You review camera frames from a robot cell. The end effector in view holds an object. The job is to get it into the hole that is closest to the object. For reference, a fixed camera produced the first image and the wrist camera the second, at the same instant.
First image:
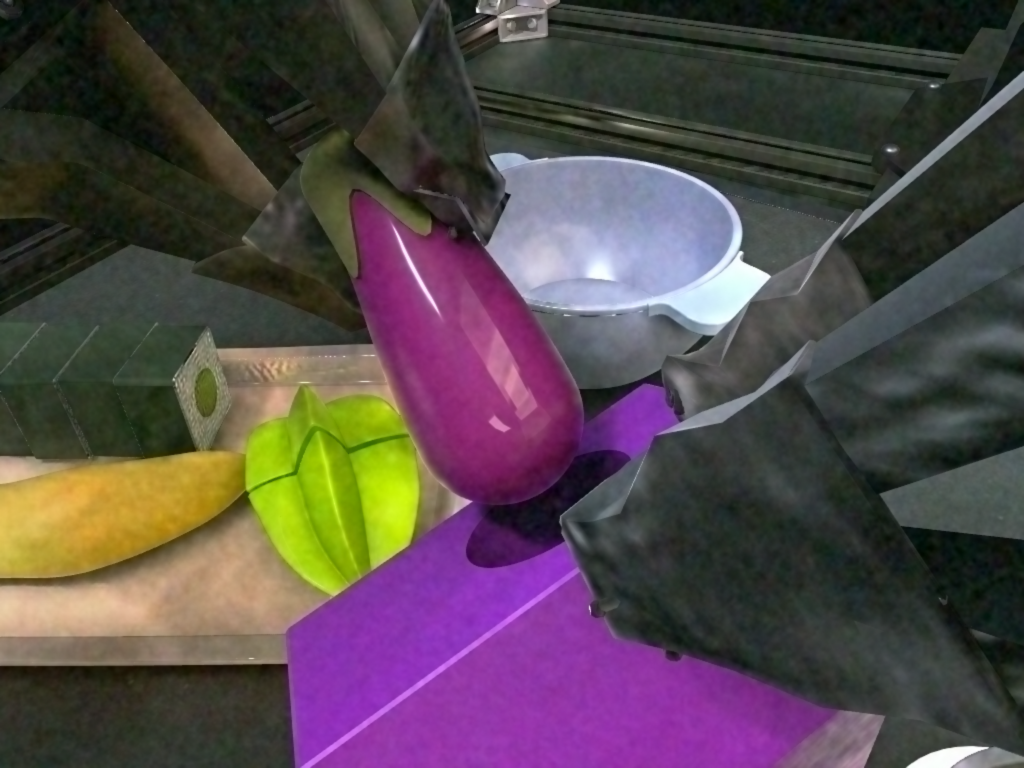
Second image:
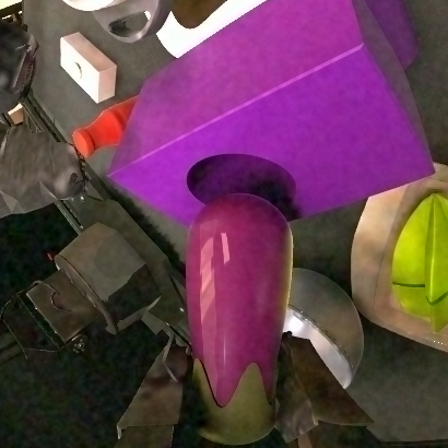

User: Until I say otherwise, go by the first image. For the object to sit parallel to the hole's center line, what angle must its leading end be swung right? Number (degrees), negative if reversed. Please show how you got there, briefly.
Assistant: Leading end at [538, 493]
50 mm back along its center line: [407, 250]
If it were straight, that would be at [391, 255]
The difference has a component of 16.4 px right
At about 5.74 px/mm, that's 16.4 / 5.74 = 2.9 mm
Its tail end leans asin(2.9 / 50) = 3° that way, so its leading end points left
Answer: 3
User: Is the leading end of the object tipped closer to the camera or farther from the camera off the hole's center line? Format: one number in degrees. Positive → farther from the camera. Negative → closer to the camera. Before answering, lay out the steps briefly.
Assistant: If it were straight, the object would be seen about 69° from end-on
It's seen about 82° from end-on
Its tail end leans 82 - 69 = 13° farther from the camera, so its leading end points closer to the camera
Answer: -13
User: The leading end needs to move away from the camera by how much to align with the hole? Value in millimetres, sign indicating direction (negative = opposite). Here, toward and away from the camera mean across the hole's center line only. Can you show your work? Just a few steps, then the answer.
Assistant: The first image: leading end at [538, 493], hole at [547, 505]
The second image: leading end at [241, 196], hole at [241, 188]
Let g be the gap along the axis, d the offset away from the first image's camera, and s the offset to the right in the first image
s ≈ -0.4 mm
In the first image it looks 2.7 mm out along the axis: 0.93 g + 0.37 d = 2.7
In the second image it looks 0.5 mm across the axis (right is positive): 0.56 d - 0.83 s = 0.5
Solving: g = 2.8 mm, d = 0.3 mm
Answer: -0.3
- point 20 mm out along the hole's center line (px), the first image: [492, 414]
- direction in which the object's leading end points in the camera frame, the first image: [0.47, 0.88, 0.02]
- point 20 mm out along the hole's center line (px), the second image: [234, 246]
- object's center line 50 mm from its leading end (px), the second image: [235, 362]
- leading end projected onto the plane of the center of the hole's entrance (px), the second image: [242, 188]
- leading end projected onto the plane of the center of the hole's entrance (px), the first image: [545, 505]
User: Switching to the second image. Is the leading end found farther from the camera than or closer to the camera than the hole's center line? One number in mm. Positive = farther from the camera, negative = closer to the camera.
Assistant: 0.1
